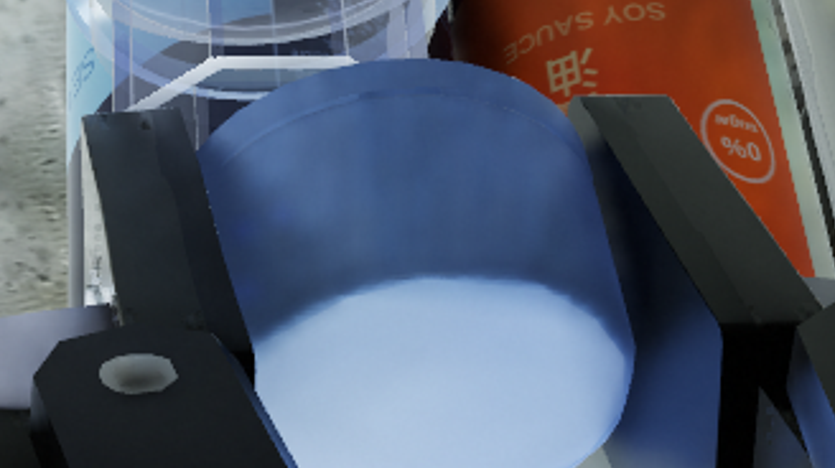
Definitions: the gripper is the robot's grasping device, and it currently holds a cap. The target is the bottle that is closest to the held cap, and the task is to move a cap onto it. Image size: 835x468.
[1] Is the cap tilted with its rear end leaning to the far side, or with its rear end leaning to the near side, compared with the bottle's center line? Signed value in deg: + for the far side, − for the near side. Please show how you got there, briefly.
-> If it were straight, the cap would be seen about 55° from end-on
It's seen about 50° from end-on
Its rear end leans 55 - 50 = 5° to the near side, so its leading end points to the far side
Final answer: -5

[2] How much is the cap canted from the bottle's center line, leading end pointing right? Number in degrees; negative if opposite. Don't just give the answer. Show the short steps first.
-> Leading end at (379, 201)
10 mm back along its center line: (400, 309)
If it were straight, that would be at (391, 318)
The difference has a component of 9.4 px right
At about 14.48 px/mm, that's 9.4 / 14.48 = 0.6 mm
Its rear end leans asin(0.6 / 10) = 3° that way, so its leading end points left
Final answer: -3

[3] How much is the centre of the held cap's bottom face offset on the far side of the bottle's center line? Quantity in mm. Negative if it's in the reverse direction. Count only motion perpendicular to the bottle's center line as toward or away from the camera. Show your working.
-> Leading end at (379, 201), bottle at (271, 154)
Gap along the axis ≈ 3.6 mm
Pushed straight on, it lands at (375, 161)
Its miss has a component of 14.8 px to the far side
Scale that way ≈ 8.01 px/mm
Offset = 14.8 / 8.01 = 1.8 mm
Final answer: 1.8
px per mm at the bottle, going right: 13.7
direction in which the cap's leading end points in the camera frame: [-0.03, -0.71, 0.70]
